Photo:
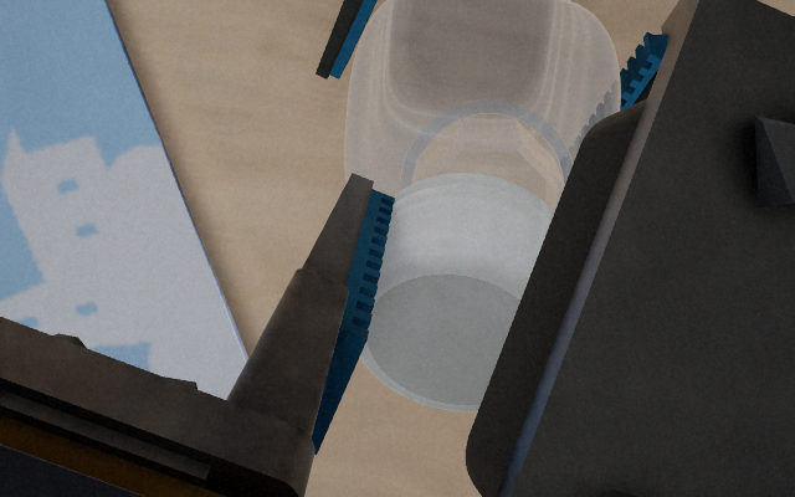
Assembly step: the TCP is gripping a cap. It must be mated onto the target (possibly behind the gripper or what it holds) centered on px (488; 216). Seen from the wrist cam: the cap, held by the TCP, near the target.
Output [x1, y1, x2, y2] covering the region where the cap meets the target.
[280, 30, 630, 380]
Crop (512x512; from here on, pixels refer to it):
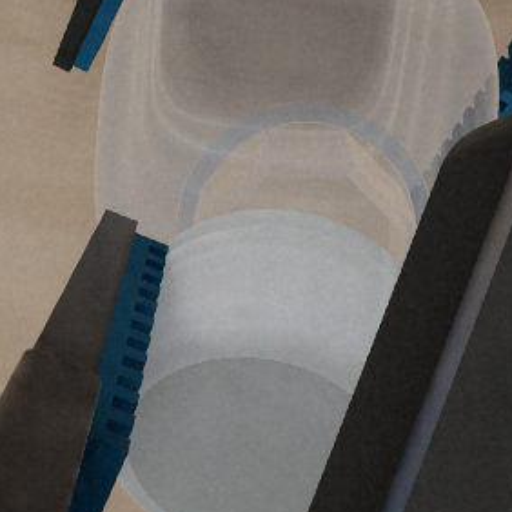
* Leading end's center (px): (280, 320)

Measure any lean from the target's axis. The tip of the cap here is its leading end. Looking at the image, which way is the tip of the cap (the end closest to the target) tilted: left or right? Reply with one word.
right

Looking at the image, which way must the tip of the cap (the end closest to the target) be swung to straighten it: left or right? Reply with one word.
left
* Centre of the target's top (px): (305, 273)
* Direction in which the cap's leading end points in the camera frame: [0.17, -0.62, 0.76]

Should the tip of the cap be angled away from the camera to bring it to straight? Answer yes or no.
yes

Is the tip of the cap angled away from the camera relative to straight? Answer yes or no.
no
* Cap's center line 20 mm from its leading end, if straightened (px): (284, 394)
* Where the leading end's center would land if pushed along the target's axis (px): (278, 288)
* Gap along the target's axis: 10.5 mm

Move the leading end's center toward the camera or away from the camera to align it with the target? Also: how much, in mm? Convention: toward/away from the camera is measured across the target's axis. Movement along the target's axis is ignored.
Toward, 1.5 mm

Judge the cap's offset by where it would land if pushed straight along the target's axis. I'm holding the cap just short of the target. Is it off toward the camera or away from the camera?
It's off away from the camera.
